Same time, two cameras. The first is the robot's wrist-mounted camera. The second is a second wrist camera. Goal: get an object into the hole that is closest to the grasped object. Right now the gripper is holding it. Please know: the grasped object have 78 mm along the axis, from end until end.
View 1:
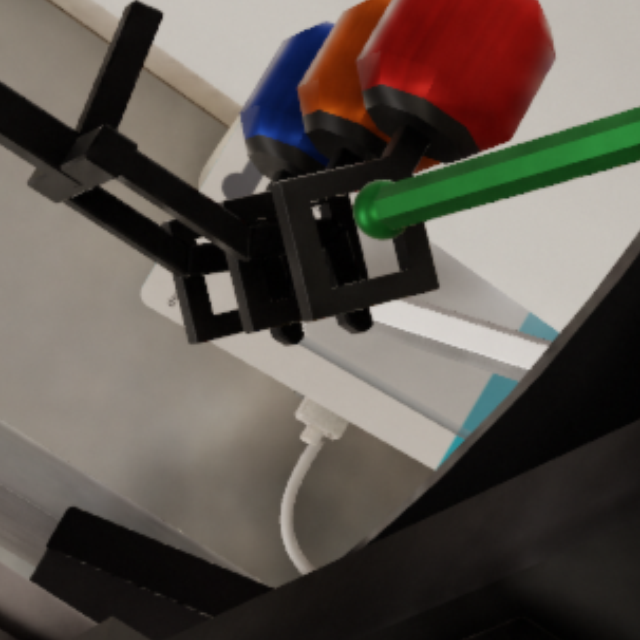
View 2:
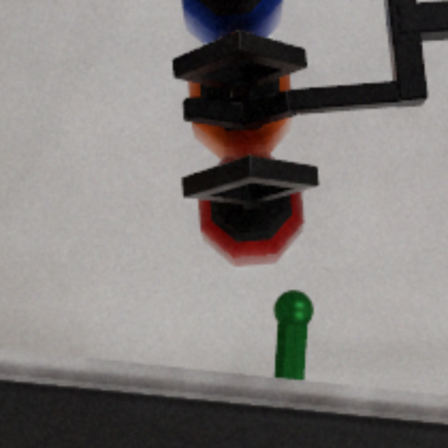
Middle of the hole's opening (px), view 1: x=299, y=251
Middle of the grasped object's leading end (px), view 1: x=366, y=214
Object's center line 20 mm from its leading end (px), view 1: x=500, y=175
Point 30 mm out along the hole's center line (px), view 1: x=412, y=221
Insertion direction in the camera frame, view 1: [-0.47, 0.14, 0.87]
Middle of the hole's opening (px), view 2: x=240, y=73
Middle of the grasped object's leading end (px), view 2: x=294, y=290
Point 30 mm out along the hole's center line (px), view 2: x=259, y=282
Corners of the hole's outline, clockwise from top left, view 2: x=198, y=76, x=240, y=59, x=282, y=69, x=240, y=85
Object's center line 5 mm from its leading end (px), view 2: x=292, y=327
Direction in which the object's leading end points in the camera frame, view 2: [0.07, -1.00, 0.00]
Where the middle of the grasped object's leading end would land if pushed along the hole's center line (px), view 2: x=273, y=64
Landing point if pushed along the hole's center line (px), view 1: x=250, y=248
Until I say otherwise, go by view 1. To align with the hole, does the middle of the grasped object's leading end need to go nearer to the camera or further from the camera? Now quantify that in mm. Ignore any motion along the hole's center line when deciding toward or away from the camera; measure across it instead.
5.0 mm further
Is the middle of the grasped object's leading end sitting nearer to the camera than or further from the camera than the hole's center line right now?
Nearer
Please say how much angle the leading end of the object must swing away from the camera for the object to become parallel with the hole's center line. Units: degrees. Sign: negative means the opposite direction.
13
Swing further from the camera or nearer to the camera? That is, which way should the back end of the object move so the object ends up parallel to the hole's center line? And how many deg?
13° nearer
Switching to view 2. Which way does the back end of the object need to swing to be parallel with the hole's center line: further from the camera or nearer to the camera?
Nearer
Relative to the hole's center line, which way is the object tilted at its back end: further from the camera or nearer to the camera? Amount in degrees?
10° further
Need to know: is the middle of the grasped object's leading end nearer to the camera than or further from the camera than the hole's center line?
Nearer
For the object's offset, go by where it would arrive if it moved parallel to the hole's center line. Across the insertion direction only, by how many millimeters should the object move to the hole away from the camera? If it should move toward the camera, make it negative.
+2.3 mm
